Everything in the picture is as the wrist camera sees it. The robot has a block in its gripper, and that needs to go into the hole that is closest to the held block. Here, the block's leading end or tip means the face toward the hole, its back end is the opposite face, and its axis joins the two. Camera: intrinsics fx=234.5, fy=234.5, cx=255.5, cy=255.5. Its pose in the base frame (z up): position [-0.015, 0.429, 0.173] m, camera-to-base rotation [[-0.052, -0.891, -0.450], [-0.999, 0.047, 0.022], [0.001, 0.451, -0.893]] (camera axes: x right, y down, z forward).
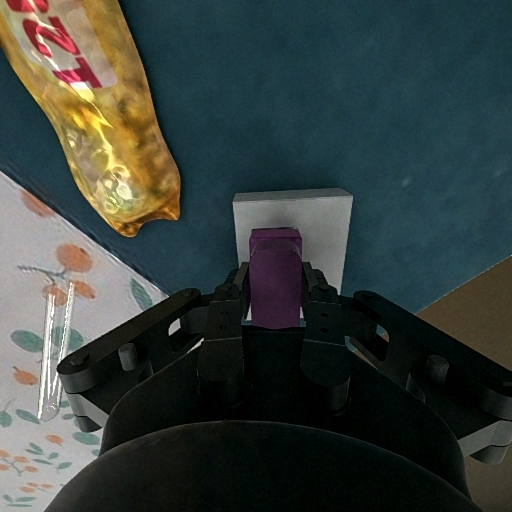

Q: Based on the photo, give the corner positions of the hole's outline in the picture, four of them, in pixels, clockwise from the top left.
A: (250, 228), (298, 226), (296, 303), (255, 305)
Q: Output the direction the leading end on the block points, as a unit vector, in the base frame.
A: [-0.13, -0.08, -0.99]
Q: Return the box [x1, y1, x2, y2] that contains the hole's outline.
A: [250, 226, 298, 305]
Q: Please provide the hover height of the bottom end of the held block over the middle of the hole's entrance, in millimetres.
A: 5.2
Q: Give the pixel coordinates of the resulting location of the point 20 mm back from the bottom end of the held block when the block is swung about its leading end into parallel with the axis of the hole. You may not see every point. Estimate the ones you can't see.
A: (278, 289)
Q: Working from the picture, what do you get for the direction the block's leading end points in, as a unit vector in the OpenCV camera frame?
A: [0.08, -0.33, 0.94]
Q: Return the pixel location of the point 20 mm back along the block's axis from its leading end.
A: (275, 285)
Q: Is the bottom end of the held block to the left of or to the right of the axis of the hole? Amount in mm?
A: 0.2 mm left
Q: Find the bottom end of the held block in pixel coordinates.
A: (275, 272)
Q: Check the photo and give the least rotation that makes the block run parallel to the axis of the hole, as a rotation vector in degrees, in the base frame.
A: [4, -7, 0]
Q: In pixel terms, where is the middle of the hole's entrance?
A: (275, 269)
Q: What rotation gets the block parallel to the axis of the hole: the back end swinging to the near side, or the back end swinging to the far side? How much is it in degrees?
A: 7.9° to the far side
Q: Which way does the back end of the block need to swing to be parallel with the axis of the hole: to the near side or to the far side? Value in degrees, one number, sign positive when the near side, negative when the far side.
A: -7.9
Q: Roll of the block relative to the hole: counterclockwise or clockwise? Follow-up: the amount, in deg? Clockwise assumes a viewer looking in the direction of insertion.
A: 0.9° clockwise
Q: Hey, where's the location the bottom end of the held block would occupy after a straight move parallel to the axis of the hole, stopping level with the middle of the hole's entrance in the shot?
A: (275, 269)
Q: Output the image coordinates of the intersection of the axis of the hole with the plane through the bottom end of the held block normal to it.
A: (275, 272)
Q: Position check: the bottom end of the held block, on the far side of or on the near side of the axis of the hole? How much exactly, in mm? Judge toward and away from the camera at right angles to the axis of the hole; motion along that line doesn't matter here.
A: 0.1 mm to the near side
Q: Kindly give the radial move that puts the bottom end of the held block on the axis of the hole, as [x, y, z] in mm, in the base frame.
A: [-0.1, -0.2, 0.0]
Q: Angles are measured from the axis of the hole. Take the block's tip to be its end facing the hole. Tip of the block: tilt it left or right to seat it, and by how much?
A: Left by 3.6°
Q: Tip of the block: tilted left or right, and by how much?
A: Right by 3.6°
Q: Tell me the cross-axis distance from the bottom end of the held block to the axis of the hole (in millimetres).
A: 0.2
